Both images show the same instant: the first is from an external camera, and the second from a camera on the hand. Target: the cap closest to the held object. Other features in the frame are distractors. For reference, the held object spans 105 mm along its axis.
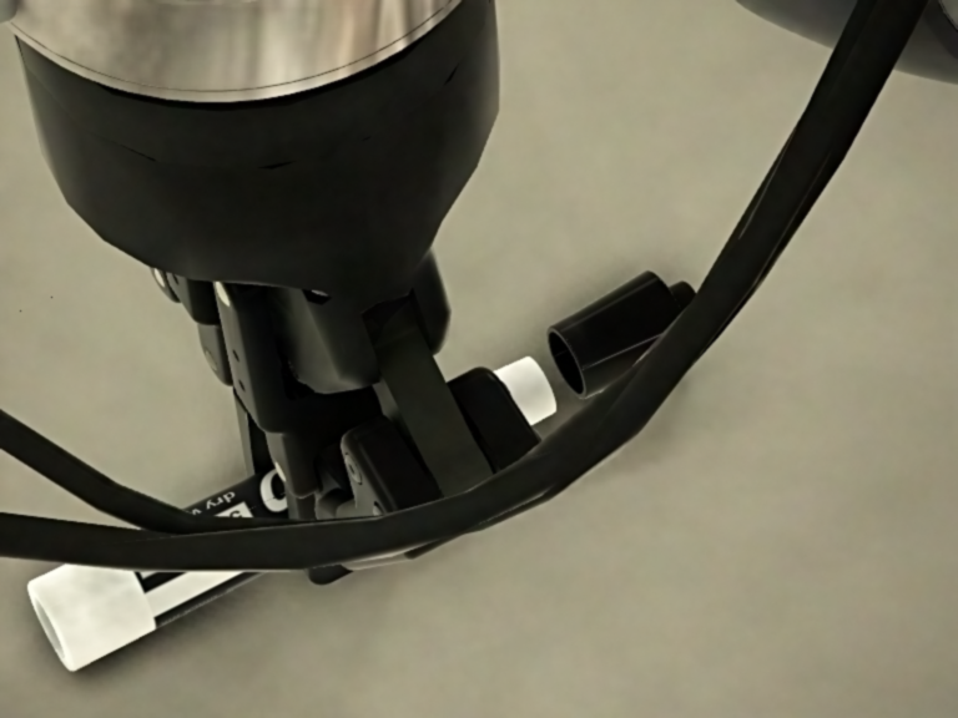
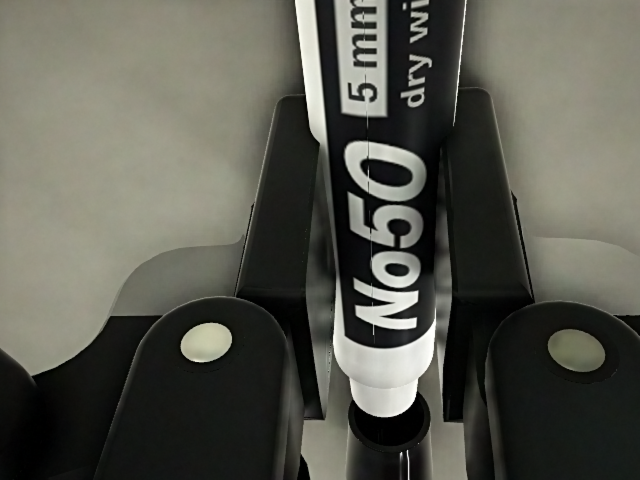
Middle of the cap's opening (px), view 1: x=566, y=363
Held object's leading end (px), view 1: x=540, y=384
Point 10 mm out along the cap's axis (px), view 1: x=521, y=385
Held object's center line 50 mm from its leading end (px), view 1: x=311, y=497
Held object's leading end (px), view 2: x=383, y=388
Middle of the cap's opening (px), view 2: x=389, y=413
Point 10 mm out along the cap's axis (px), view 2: x=389, y=383
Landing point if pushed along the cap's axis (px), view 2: x=383, y=406
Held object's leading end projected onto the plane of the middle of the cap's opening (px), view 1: x=568, y=371
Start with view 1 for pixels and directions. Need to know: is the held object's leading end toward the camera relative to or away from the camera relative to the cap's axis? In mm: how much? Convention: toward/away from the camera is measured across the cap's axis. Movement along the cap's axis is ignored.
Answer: Away, 0.8 mm
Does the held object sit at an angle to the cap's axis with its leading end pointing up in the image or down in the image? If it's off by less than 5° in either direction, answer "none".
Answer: none
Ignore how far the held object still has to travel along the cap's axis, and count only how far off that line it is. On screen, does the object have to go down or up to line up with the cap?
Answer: Up
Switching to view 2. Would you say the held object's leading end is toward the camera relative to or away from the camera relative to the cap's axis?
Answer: Away
